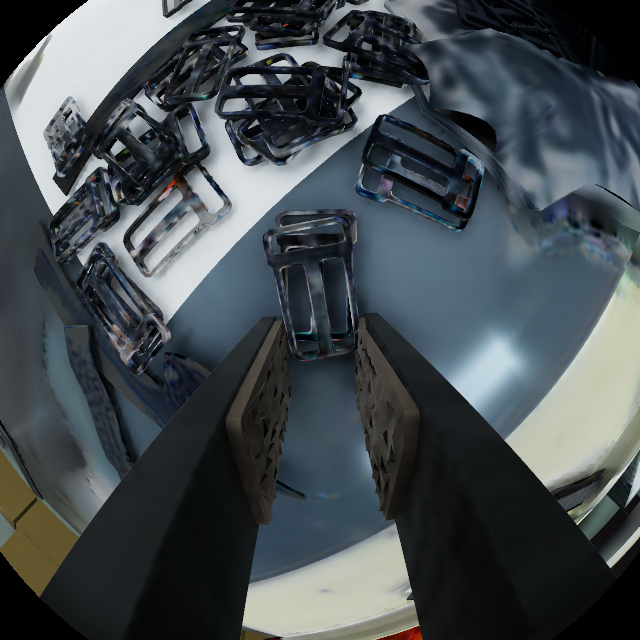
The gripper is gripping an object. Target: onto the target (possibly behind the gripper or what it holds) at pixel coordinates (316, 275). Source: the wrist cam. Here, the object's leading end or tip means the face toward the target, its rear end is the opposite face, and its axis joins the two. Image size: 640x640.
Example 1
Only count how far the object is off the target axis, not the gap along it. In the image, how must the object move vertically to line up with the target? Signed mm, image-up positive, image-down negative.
+4.0 mm
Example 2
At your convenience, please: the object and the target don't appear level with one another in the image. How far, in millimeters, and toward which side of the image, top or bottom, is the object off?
Toward the bottom, 4.0 mm
